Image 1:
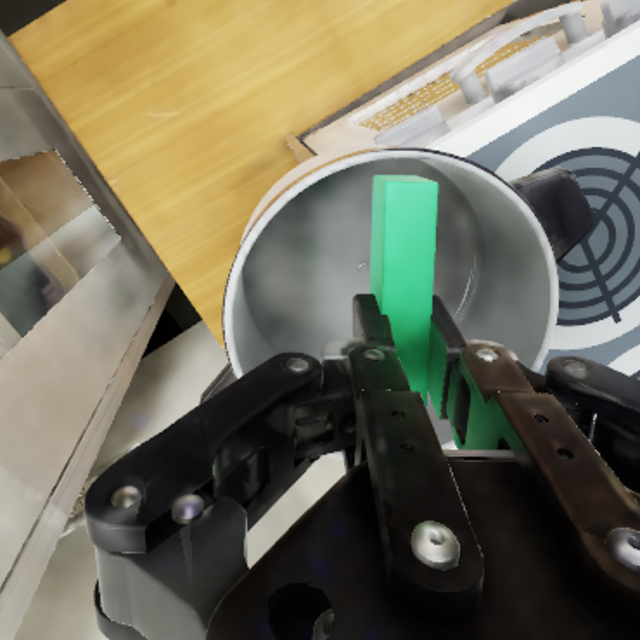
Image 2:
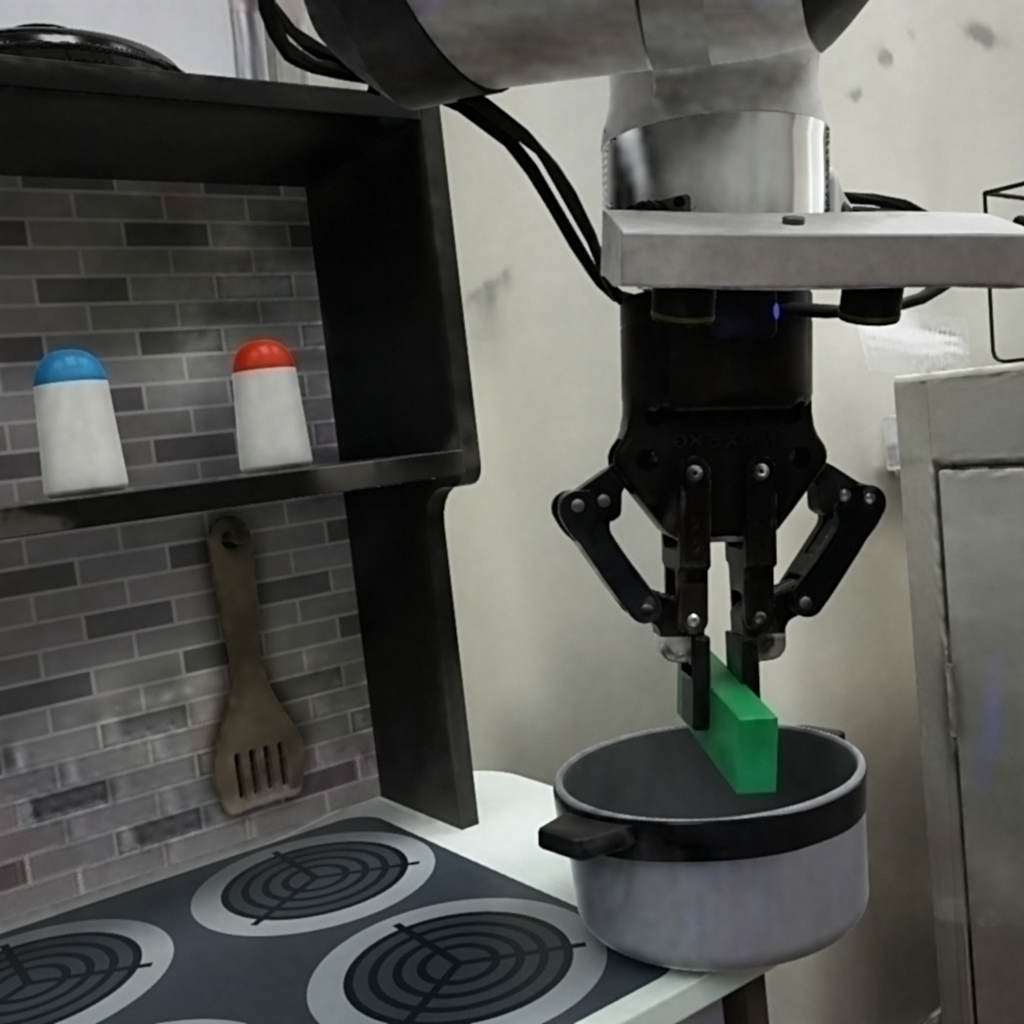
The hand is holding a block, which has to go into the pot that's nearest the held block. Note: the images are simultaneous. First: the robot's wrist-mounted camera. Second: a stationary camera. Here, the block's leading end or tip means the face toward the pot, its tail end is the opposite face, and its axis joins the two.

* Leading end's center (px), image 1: [390, 306]
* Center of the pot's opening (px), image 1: [395, 319]
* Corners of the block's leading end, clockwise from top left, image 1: [372, 175], [417, 175], [406, 427], [365, 426]
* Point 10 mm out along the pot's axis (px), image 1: [403, 331]
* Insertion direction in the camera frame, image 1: [-0.08, -0.24, 0.97]
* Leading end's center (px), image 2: [721, 748]
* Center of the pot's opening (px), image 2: [706, 764]
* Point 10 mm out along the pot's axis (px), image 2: [703, 741]
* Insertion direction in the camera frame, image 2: [0.12, 0.99, 0.07]
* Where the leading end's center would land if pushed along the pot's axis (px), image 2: [723, 769]
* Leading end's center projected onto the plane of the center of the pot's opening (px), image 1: [384, 296]
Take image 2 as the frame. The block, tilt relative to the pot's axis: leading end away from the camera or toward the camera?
Away
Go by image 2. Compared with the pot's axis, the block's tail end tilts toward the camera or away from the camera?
Toward
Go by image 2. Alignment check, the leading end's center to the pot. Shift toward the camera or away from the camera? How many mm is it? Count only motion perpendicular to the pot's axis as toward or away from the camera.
Away, 7.7 mm
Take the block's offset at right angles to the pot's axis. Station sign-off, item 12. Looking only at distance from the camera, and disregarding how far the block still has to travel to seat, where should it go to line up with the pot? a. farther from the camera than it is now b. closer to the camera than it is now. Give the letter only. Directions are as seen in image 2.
a
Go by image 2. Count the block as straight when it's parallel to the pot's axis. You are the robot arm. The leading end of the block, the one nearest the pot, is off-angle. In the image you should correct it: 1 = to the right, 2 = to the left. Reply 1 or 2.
1
